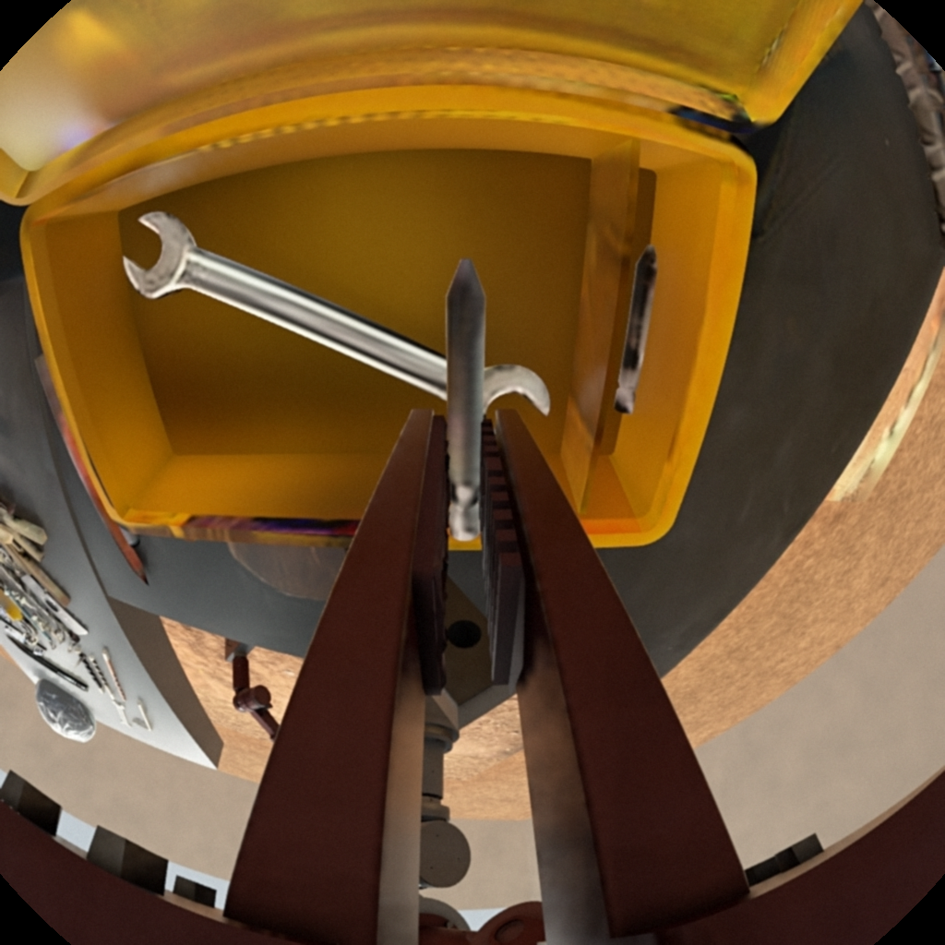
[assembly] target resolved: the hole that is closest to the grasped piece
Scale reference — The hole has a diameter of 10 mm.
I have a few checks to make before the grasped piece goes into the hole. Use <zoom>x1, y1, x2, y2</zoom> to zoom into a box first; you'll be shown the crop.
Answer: <zoom>260, 360, 690, 790</zoom>
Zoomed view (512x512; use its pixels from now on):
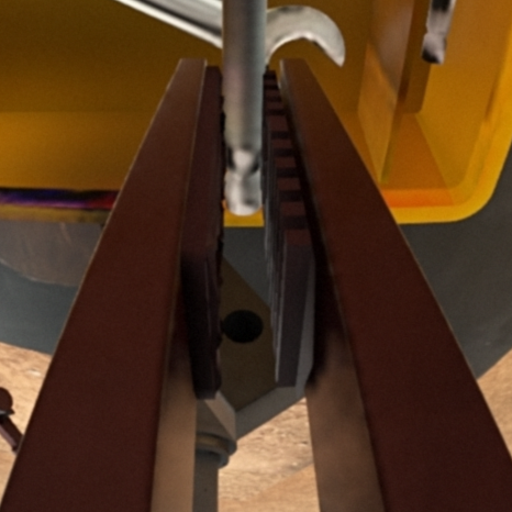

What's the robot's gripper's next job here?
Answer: Tilt the grasped piece's rear end 3 degrees to the near side, pivoting on its leading end. Move the grasped piece 5 mm to the far side. Then guide it straight in.

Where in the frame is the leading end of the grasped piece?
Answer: (243, 205)

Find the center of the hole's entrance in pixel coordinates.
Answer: (242, 326)

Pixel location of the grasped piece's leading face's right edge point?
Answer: (261, 205)

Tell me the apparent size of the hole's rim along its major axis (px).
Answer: 41

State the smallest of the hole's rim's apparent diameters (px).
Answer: 33

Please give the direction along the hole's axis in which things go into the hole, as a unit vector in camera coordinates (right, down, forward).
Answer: [-0.01, 0.82, 0.57]

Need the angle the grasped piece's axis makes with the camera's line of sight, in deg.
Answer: 51

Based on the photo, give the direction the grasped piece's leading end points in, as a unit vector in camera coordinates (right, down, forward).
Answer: [-0.01, 0.85, 0.52]

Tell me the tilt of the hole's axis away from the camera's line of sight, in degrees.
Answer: 34

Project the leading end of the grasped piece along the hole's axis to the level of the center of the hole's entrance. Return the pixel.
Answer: (243, 342)

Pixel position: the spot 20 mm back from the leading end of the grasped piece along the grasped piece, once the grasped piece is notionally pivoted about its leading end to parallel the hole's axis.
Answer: (244, 106)
